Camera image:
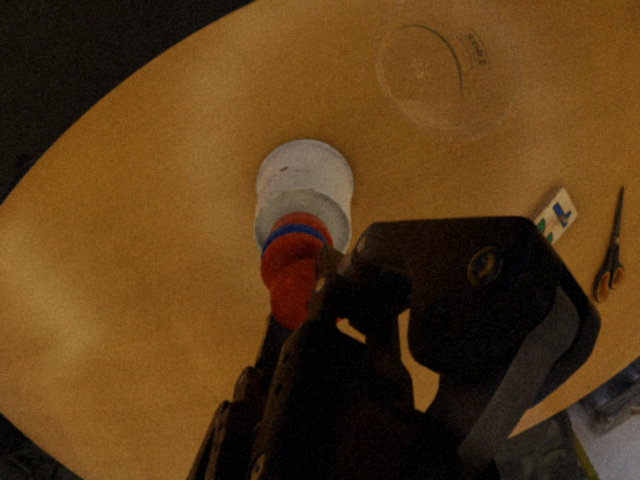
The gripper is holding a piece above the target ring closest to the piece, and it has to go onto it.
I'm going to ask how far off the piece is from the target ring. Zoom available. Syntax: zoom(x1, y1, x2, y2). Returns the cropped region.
zoom(220, 210, 410, 400)
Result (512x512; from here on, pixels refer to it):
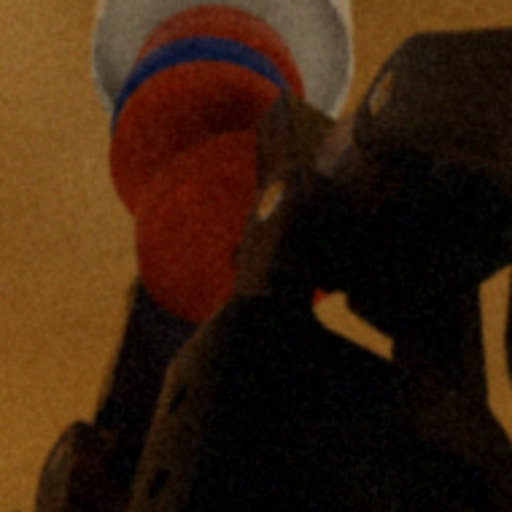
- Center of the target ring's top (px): (207,171)
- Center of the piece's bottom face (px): (241,219)
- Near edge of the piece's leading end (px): (247,126)
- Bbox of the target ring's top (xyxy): [109, 82, 306, 249]
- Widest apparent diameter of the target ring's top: 198 px
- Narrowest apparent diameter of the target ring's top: 165 px
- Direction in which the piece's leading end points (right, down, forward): [-0.23, -0.48, 0.85]
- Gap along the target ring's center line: 15.4 mm
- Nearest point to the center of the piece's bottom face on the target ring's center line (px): (204,218)
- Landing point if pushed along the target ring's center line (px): (241,171)

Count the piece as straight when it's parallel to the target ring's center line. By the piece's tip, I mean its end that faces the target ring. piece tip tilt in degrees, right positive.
-11.7
